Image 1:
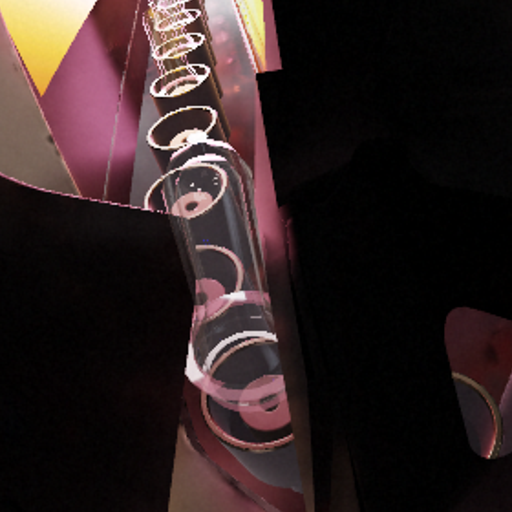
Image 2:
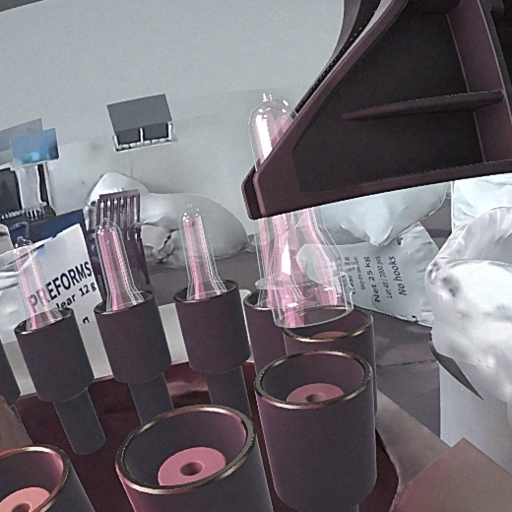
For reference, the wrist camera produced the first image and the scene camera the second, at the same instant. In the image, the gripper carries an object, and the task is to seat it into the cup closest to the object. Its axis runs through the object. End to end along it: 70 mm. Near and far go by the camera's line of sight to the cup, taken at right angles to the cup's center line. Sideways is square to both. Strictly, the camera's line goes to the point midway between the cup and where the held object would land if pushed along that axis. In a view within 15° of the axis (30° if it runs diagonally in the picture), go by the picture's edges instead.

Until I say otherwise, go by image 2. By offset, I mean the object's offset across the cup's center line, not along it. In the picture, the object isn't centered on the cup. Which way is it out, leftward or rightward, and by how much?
Rightward, 2.7 mm
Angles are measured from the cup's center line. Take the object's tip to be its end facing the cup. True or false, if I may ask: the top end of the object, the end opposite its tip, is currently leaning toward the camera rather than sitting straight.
False
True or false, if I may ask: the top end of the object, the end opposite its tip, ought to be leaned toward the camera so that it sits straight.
True
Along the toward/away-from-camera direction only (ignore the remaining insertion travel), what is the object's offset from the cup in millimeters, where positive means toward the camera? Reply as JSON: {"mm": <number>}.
{"mm": -2.4}
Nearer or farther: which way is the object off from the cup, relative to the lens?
Farther
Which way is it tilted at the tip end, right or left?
right
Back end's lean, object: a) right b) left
b
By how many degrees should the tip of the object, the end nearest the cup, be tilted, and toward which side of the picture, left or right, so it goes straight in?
4° to the left
